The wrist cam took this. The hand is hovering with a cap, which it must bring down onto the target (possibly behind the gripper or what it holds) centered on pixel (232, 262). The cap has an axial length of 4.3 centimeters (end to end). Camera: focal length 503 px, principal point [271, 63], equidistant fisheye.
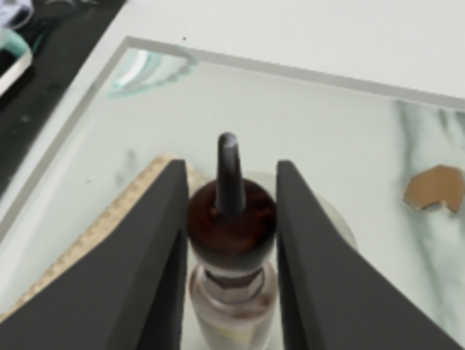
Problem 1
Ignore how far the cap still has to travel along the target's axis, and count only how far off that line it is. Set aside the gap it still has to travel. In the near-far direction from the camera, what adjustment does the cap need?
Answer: Move it nearer the camera.
